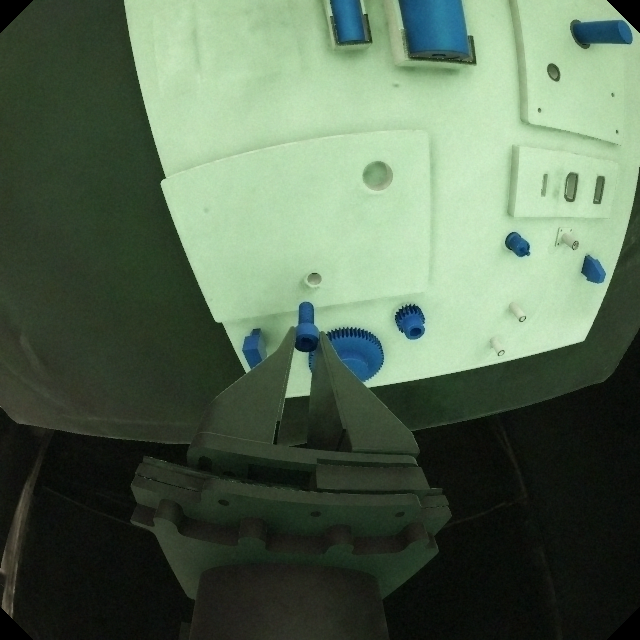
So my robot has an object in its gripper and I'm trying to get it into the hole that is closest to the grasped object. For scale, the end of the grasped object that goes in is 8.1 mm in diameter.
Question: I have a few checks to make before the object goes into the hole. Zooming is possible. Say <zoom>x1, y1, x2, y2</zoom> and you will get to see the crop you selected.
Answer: <zoom>250, 240, 360, 350</zoom>
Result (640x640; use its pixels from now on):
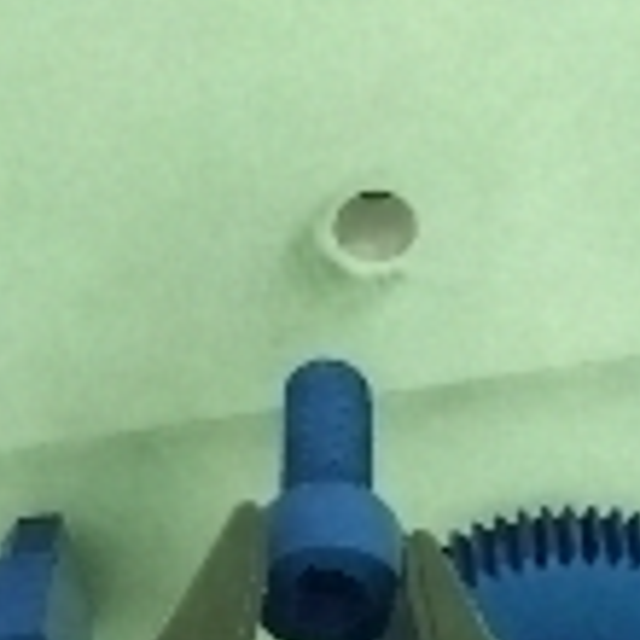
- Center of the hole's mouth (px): (375, 228)
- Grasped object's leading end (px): (327, 392)
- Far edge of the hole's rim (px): (375, 263)
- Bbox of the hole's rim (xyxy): [334, 192, 416, 263]
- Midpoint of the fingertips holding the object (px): (331, 582)
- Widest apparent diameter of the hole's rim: 83 px
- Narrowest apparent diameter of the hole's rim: 70 px
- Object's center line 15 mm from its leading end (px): (327, 497)
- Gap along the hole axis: 30.2 mm
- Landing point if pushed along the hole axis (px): (328, 226)
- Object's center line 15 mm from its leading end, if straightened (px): (327, 496)
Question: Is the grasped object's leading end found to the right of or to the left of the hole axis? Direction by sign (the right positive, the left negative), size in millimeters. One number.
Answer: -5.1
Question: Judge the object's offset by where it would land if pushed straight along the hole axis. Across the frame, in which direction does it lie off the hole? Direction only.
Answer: left
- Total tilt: 1 degree
